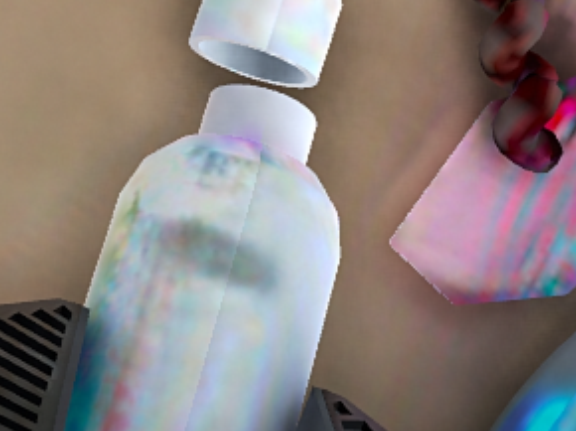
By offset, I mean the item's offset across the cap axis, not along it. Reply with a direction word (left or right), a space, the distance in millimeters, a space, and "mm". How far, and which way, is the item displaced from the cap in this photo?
right 3.5 mm

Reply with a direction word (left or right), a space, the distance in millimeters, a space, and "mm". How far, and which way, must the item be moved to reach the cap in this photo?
left 3.5 mm

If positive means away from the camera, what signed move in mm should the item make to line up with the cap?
+7.4 mm

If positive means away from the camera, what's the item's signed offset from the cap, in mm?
-7.4 mm

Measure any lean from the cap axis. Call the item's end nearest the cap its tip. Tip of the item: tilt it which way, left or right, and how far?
2° to the right

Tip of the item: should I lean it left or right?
Right.

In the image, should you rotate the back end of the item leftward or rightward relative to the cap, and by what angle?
Leftward, 2°

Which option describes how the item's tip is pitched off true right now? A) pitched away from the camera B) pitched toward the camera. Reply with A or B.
A

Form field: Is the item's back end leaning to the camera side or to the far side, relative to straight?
The back end leans 12° to the camera side.
